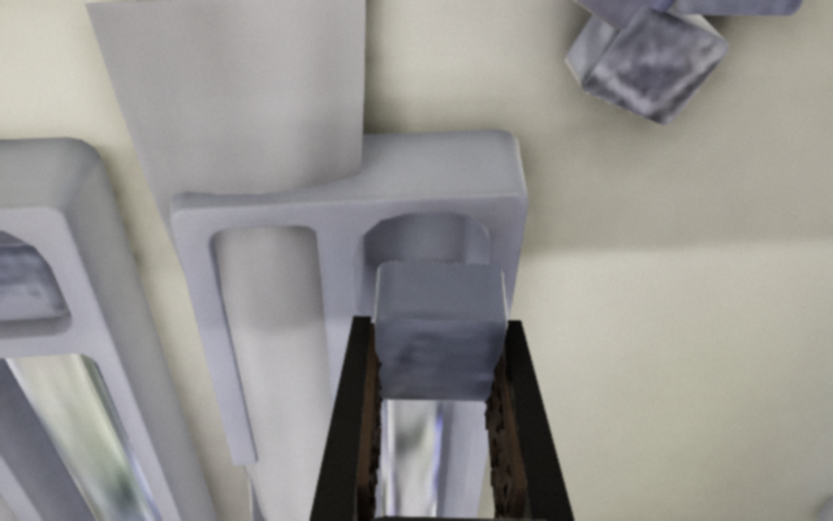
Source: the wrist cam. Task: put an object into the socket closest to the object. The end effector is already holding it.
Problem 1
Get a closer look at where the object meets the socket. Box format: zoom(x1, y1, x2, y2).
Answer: zoom(210, 10, 640, 440)
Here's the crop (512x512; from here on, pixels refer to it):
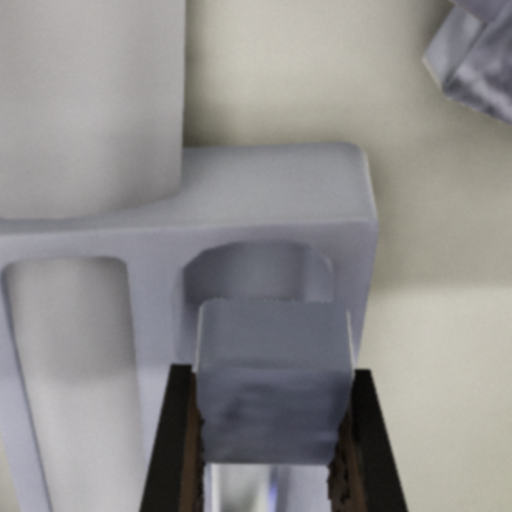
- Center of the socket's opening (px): [254, 315]
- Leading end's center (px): [270, 348]
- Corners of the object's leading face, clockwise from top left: [200, 292], [349, 296], [330, 397], [201, 394]
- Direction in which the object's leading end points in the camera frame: [0.01, -0.74, 0.67]
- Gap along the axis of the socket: 27.6 mm
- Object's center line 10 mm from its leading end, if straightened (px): [277, 386]
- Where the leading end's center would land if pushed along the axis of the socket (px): [252, 260]

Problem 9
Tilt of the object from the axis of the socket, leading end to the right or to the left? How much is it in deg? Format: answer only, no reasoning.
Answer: 8 degrees right

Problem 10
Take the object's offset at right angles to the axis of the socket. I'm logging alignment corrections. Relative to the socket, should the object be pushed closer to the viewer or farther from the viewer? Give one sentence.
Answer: It should be pushed farther from the viewer.

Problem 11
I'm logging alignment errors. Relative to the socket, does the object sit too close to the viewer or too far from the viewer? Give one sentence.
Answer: It sits too close to the viewer.

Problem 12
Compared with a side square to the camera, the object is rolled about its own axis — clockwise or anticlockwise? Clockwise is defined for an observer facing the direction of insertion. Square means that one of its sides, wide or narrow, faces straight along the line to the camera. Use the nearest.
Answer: Clockwise

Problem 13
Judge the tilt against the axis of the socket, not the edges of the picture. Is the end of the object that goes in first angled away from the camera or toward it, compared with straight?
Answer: toward

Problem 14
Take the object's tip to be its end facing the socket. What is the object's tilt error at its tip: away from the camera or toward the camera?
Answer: The tip is off by 5° toward the camera.
